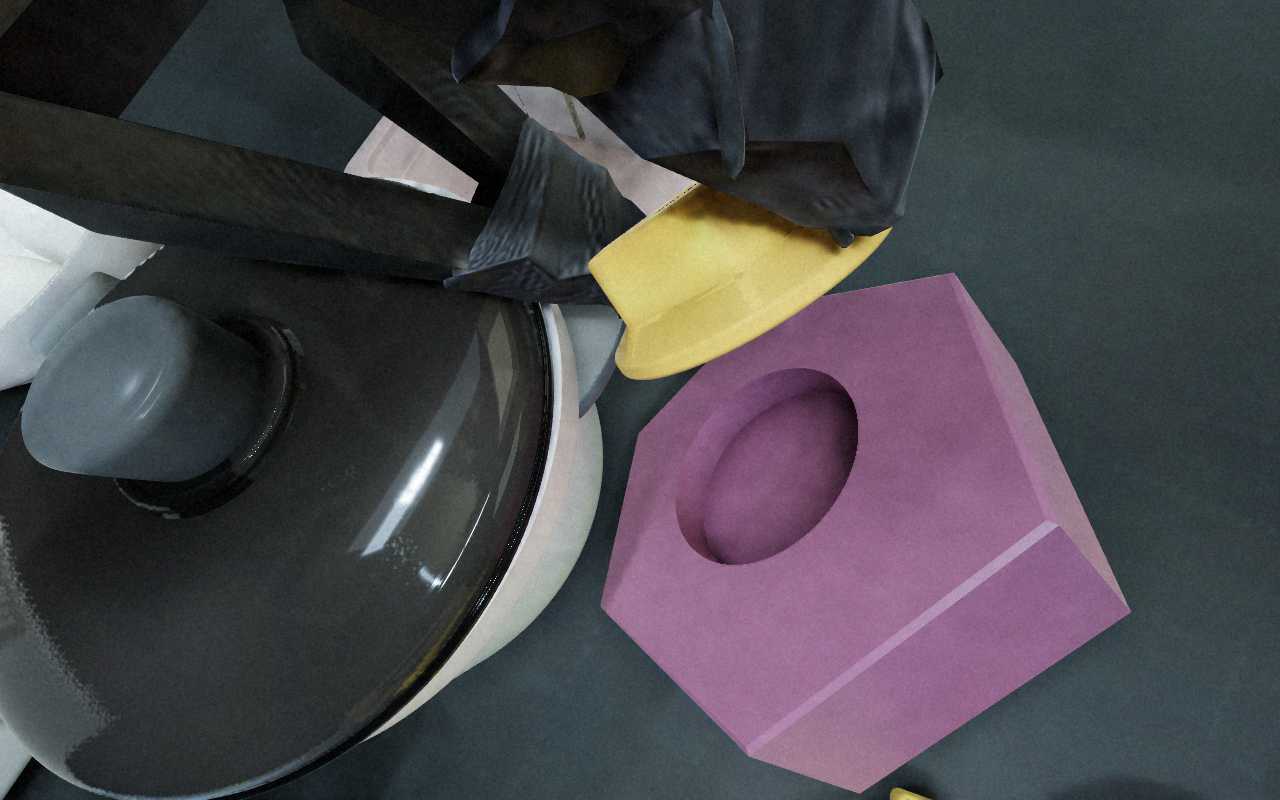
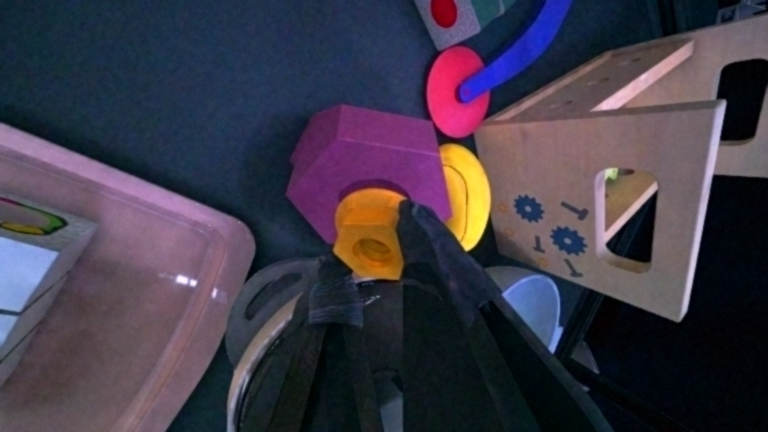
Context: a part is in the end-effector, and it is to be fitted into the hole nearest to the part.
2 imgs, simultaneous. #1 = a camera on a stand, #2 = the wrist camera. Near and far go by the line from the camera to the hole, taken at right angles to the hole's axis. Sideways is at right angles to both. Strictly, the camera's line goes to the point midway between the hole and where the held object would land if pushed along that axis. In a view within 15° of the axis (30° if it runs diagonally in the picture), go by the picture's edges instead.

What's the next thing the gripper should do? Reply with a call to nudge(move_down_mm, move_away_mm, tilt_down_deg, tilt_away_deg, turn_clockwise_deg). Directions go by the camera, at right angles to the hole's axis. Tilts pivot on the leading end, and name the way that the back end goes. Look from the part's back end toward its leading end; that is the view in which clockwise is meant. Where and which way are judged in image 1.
nudge(16.3, 10.8, 15, -10, 0)
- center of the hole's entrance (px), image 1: (753, 458)
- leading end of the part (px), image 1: (744, 291)
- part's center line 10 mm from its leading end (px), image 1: (699, 215)
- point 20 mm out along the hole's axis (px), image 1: (670, 393)
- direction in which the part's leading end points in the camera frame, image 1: [0.56, 0.77, 0.30]
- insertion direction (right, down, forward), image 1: [0.73, 0.53, 0.43]
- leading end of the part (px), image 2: (381, 228)
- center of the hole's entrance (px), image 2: (373, 207)
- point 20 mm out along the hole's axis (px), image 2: (373, 241)
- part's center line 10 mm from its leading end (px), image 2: (374, 247)
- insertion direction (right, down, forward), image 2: [-0.02, -0.76, 0.65]
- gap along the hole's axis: 28 mm
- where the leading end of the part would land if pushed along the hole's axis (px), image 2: (381, 176)
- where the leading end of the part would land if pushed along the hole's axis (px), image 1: (866, 413)
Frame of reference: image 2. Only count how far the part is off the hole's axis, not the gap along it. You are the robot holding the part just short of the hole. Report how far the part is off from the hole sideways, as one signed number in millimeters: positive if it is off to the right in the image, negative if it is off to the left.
+3 mm
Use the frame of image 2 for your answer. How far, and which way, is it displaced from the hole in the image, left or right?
3 mm right
